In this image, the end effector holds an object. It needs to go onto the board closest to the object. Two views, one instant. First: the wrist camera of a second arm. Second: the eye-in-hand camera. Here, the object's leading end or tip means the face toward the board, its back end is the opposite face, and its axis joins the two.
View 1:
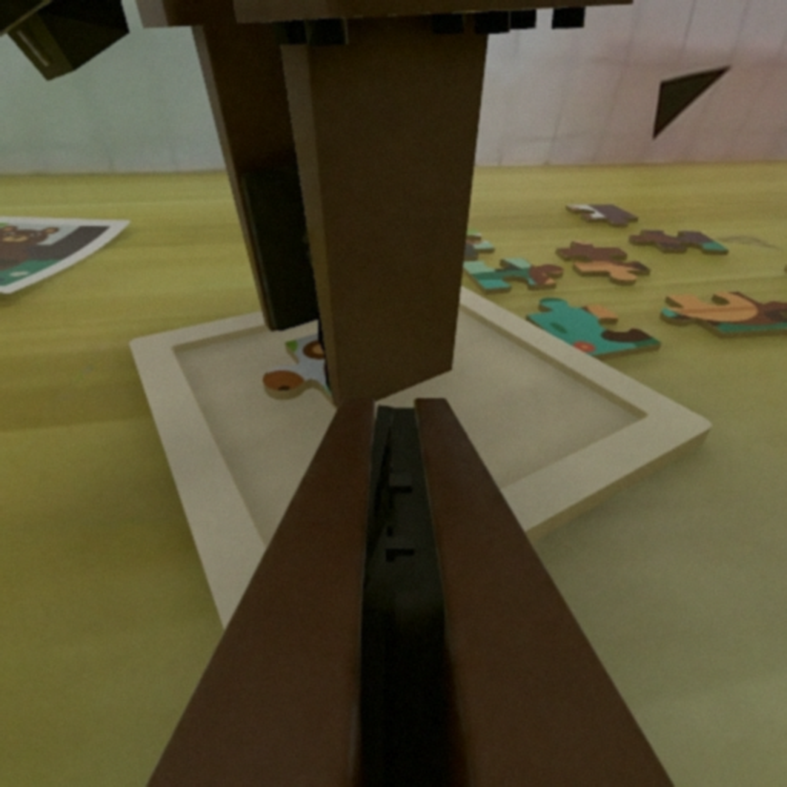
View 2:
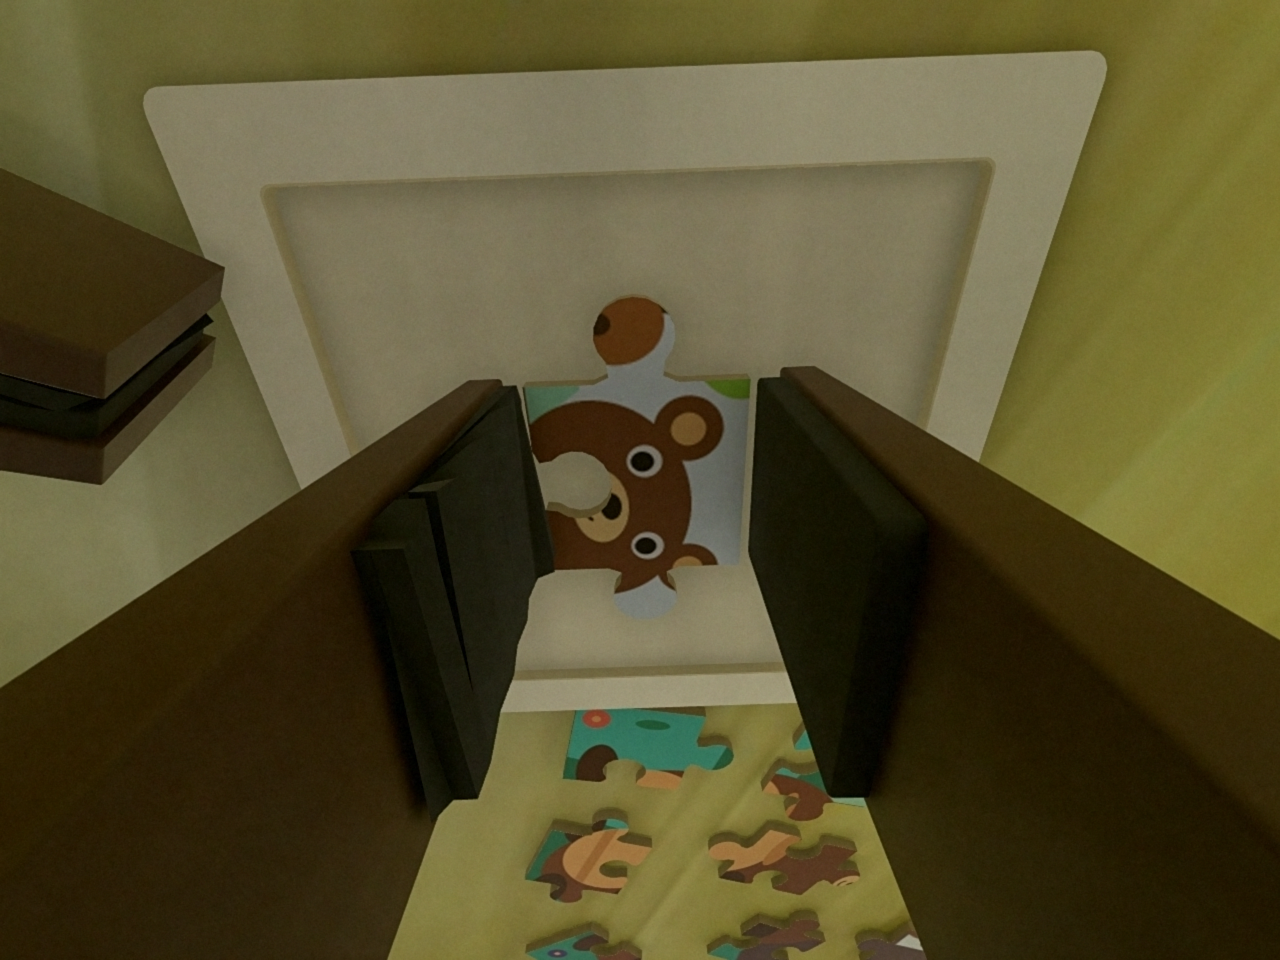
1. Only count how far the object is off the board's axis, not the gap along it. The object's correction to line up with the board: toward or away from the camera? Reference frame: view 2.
Away
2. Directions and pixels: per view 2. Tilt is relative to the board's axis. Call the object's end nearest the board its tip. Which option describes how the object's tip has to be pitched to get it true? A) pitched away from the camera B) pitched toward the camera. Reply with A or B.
B
